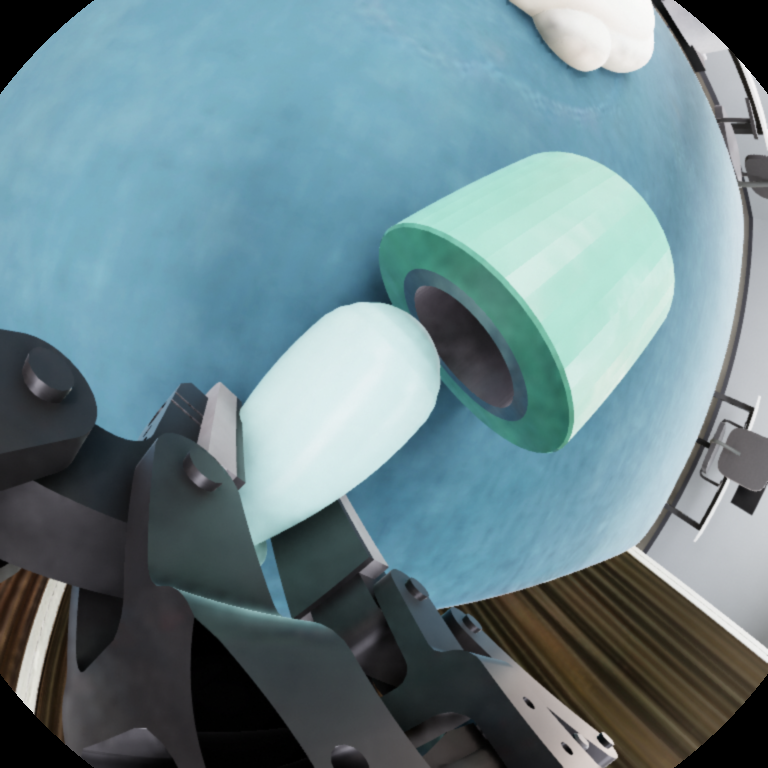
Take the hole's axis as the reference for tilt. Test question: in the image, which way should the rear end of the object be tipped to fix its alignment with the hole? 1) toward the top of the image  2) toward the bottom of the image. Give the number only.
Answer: 1
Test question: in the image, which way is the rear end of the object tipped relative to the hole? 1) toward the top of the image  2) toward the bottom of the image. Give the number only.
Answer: 2
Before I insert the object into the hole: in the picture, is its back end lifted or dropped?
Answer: Dropped
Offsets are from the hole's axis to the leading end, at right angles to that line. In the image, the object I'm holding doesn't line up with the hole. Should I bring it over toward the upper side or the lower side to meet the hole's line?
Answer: lower
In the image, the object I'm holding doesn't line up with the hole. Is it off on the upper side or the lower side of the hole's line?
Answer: upper
